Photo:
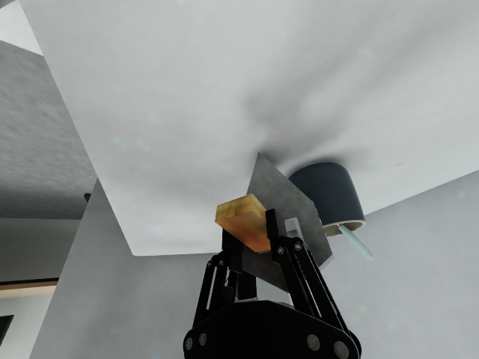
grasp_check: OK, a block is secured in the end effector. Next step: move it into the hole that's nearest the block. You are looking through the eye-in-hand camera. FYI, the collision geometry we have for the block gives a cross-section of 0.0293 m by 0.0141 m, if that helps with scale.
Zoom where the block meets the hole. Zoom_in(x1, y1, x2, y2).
zoom_in(230, 180, 330, 280)
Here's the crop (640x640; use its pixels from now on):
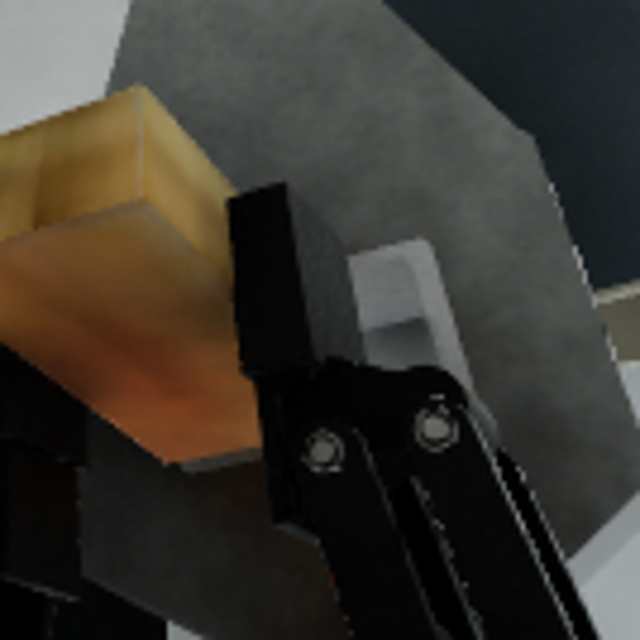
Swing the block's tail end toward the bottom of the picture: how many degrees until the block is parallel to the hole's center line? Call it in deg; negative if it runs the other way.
9
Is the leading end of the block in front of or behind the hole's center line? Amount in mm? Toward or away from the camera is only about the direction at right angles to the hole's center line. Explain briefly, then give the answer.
Leading end at [259, 395], hole at [303, 356]
Gap along the axis ≈ 3.4 mm
Pushed straight in, it lands at [267, 399]
Its miss has a component of 15.9 px away from the viewer
Scale that way ≈ 7.22 px/mm
Offset = 15.9 / 7.22 = 2.2 mm
Final answer: Behind, 2.2 mm
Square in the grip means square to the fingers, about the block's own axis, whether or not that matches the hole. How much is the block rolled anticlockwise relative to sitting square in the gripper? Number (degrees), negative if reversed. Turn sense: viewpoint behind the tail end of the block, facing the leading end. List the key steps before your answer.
Across its leading end, its midline runs from [164, 416] to [363, 373]
Square in the fingers, that would run from [164, 416] to [363, 372]
So it's rolled about 0°
Final answer: 0
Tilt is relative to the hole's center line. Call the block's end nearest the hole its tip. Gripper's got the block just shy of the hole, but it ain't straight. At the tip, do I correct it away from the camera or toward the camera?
Away
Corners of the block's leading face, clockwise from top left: [162, 368], [355, 322], [371, 427], [165, 467]
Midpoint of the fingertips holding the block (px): [148, 270]
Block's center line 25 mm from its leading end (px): [173, 316]
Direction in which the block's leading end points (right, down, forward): [0.53, 0.60, 0.61]
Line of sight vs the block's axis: 32 degrees
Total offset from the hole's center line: 7.7 mm
